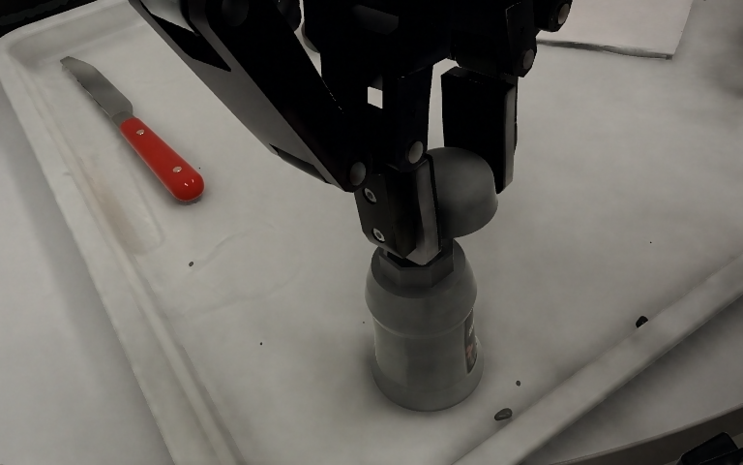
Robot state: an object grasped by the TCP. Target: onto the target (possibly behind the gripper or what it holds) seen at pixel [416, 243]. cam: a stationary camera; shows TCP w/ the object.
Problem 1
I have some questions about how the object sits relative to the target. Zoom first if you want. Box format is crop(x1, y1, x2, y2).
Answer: crop(310, 90, 570, 350)
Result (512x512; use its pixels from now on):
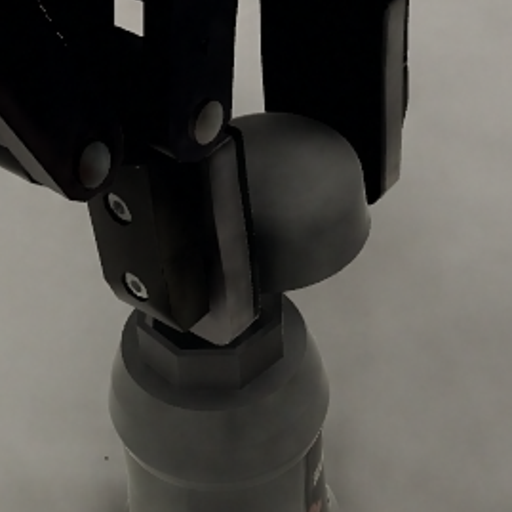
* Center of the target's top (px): [209, 301]
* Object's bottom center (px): [268, 222]
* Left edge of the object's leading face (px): [168, 231]
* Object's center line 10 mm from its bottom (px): [264, 172]
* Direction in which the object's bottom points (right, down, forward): [0.14, 0.72, 0.68]
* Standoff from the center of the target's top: 15.0 mm
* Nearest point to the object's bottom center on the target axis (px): [203, 234]
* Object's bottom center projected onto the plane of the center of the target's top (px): [271, 290]
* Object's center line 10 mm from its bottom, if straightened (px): [266, 173]

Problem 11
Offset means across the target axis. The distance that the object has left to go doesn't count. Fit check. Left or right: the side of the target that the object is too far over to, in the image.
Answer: Right

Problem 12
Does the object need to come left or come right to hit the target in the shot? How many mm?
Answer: Left, 10.0 mm

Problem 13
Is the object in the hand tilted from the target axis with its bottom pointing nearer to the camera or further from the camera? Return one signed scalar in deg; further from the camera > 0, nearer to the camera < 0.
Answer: -2

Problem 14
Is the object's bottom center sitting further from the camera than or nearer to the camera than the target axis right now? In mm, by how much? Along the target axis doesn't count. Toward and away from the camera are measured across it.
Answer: Further, 1.6 mm

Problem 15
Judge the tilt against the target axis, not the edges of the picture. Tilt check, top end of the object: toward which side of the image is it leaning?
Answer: Left
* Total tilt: 2°
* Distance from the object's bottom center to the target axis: 10.1 mm
